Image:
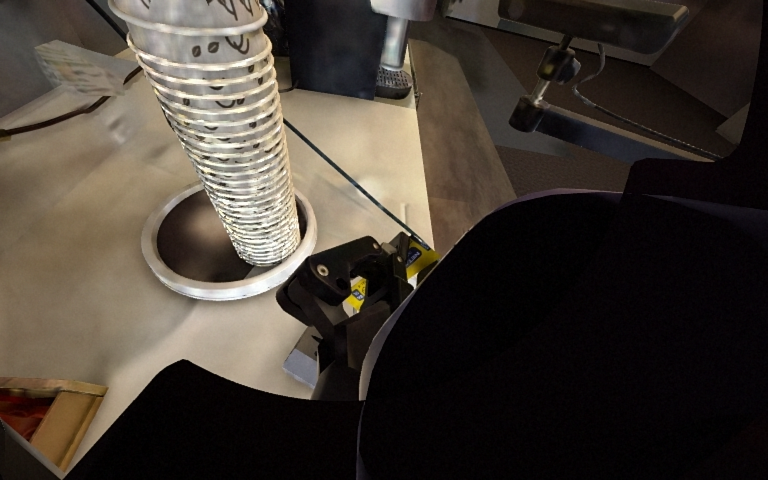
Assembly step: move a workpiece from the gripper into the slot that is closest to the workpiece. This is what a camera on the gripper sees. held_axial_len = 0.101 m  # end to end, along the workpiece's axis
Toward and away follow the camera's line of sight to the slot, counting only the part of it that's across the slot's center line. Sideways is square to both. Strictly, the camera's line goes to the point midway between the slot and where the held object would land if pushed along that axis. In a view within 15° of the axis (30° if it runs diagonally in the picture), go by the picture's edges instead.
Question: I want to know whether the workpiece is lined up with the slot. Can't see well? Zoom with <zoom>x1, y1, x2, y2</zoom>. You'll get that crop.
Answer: <zoom>240, 200, 450, 410</zoom>
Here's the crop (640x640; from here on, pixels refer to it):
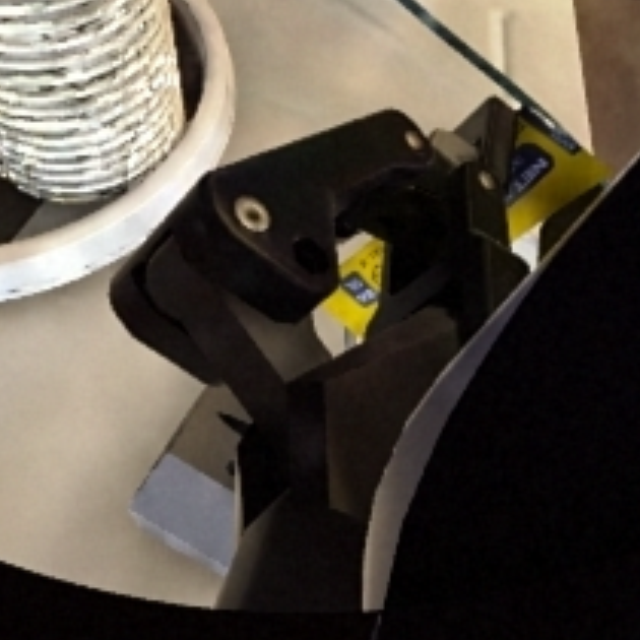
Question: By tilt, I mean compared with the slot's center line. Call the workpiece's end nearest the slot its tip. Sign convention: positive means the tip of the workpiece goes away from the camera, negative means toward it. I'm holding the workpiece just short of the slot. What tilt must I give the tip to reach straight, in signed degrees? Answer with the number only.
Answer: -2
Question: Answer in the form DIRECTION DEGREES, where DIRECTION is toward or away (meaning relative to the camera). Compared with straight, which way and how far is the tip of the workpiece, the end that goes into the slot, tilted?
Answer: away 2
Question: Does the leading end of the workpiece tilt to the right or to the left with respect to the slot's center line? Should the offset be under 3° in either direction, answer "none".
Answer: Left
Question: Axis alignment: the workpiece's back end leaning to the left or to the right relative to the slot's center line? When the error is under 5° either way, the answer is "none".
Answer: Right
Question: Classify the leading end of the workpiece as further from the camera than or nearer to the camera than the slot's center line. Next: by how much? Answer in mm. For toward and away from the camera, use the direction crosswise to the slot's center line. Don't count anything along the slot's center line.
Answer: Nearer, 1.8 mm
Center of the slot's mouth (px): (252, 434)
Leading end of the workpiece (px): (340, 321)
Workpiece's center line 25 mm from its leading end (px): (389, 282)
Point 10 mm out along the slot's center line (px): (264, 419)
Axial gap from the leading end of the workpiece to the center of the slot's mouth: 67.8 mm
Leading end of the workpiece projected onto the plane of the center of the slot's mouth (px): (248, 436)
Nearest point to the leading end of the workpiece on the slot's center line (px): (345, 319)
